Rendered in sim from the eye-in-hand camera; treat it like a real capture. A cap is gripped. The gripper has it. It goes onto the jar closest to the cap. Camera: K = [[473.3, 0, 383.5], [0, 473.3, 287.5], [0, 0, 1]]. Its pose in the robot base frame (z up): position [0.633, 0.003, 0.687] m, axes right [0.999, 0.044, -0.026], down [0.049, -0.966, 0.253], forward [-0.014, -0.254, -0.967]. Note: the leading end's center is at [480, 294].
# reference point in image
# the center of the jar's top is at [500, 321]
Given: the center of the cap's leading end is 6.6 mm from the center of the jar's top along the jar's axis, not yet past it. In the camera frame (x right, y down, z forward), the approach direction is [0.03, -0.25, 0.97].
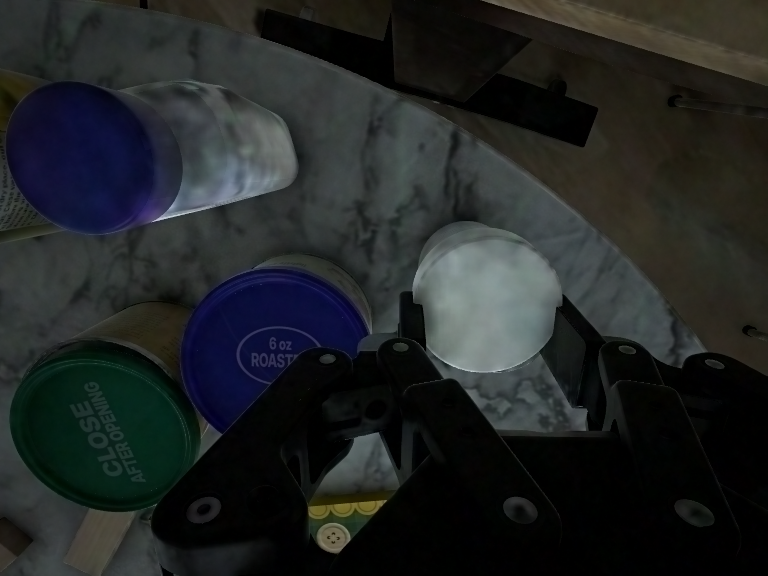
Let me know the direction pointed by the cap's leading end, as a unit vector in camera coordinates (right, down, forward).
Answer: [0.02, -0.32, 0.95]
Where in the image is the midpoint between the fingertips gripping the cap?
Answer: [477, 314]
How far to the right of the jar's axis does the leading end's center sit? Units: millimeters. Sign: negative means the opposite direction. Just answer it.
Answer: -9
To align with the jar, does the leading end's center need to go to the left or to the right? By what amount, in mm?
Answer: right, 9 mm
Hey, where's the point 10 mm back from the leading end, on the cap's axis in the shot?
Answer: [486, 304]
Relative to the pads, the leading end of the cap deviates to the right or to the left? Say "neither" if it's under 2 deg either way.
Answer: neither
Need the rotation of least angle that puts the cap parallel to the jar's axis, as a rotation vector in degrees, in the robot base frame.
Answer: [-4, -1, 0]
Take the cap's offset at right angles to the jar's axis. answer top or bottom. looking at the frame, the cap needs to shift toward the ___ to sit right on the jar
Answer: bottom
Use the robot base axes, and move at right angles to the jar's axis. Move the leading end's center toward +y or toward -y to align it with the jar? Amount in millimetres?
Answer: -y, 12 mm
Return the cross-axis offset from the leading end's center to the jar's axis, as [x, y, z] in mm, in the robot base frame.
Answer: [9.3, -11.6, 0.0]
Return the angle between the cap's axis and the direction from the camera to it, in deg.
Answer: 22 deg
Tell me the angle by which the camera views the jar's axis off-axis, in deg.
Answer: 22 deg
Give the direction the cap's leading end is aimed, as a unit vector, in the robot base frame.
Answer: [-0.01, 0.07, -1.00]
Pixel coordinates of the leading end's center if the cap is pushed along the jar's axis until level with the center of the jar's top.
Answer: [477, 289]
